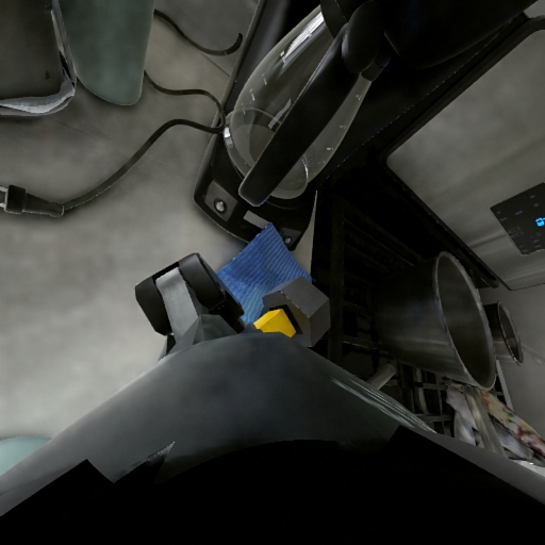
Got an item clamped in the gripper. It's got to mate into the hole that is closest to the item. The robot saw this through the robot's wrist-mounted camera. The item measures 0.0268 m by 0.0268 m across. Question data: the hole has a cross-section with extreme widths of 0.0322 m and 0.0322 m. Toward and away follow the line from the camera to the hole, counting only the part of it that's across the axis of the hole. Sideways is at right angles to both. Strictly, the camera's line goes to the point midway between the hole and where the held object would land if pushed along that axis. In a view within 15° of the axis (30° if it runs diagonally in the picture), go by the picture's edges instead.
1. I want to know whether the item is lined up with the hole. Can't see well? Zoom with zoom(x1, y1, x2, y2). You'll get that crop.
zoom(250, 250, 360, 360)
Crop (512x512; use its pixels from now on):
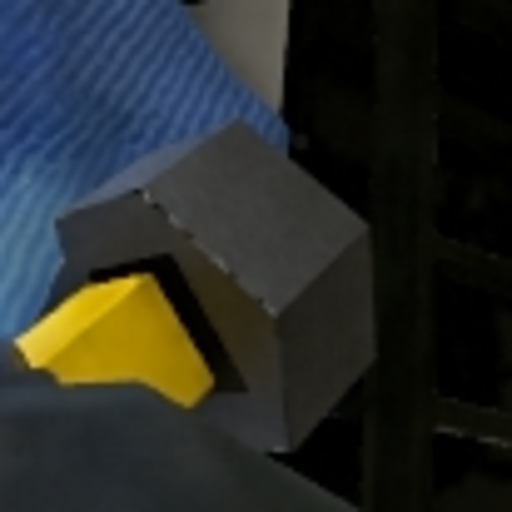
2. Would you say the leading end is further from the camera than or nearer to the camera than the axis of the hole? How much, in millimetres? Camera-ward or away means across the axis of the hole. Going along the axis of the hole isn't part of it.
further, 5.4 mm
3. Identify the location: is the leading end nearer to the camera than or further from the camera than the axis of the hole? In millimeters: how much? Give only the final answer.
further, 5.4 mm
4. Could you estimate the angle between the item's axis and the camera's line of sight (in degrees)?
60°
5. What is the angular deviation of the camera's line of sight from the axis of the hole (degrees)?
59°
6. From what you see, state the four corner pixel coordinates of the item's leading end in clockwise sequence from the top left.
[85, 286], [151, 270], [219, 383], [145, 387]
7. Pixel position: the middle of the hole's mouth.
[163, 329]
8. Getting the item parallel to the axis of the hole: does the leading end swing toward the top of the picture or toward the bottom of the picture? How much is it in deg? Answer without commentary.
0°
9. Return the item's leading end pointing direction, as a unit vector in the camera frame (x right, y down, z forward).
[0.69, -0.43, 0.59]
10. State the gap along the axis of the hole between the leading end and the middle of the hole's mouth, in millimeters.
0.1 mm
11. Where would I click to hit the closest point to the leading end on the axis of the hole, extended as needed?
[163, 329]
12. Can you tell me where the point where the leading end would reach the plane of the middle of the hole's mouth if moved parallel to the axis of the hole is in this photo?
[148, 331]
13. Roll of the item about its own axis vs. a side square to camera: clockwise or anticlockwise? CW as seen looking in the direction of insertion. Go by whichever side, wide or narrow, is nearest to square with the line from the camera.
clockwise
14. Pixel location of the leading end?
[148, 332]
